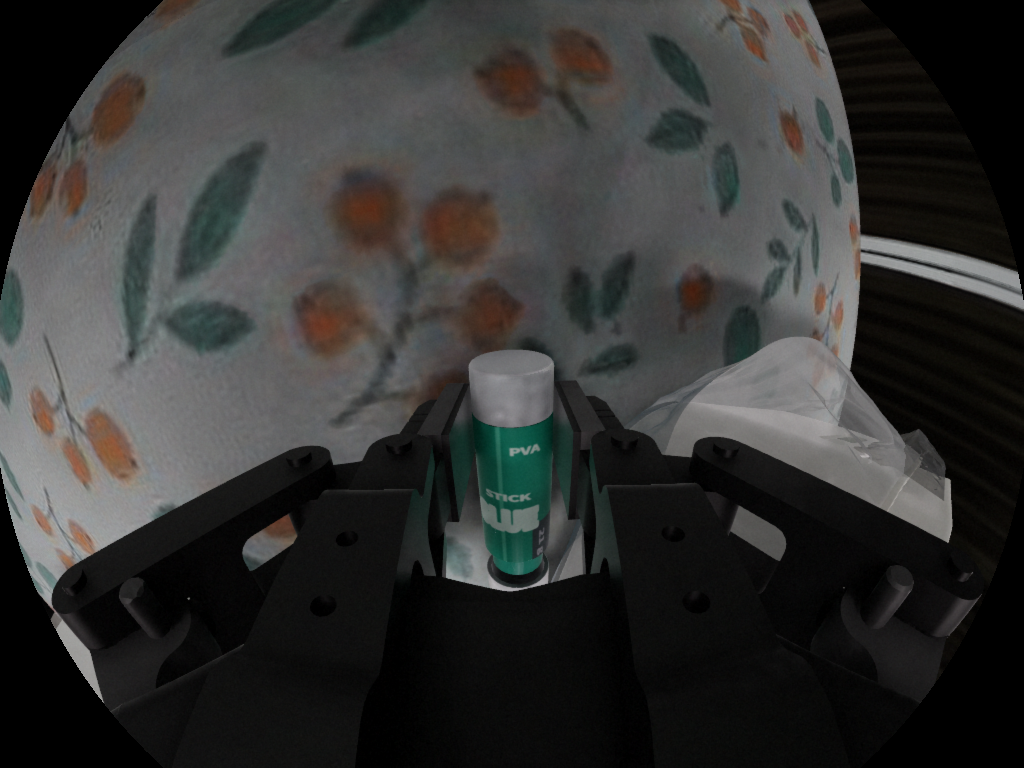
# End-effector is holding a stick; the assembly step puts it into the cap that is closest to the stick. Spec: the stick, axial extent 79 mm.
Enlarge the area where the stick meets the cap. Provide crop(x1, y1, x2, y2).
crop(420, 360, 670, 610)
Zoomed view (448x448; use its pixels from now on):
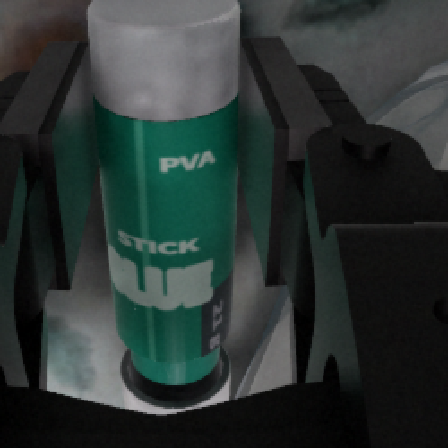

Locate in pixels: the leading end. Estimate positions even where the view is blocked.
[174, 351]

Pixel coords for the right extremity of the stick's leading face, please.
[219, 349]

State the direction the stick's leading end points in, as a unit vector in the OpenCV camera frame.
[0.03, 0.93, 0.37]

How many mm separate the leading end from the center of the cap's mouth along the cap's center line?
3 mm

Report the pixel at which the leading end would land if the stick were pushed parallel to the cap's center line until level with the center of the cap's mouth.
[175, 359]

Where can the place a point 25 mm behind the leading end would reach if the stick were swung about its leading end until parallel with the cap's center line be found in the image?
[171, 268]

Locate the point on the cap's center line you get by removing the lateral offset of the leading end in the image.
[175, 358]

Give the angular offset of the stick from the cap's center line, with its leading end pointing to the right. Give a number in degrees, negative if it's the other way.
0

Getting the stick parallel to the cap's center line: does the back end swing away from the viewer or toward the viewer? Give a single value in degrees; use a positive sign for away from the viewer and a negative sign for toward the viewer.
1

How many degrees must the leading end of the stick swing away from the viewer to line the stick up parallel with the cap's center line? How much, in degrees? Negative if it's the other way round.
-1

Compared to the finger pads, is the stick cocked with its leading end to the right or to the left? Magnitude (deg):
0°

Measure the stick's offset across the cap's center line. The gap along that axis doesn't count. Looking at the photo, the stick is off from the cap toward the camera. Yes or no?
No

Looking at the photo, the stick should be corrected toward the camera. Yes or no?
Yes
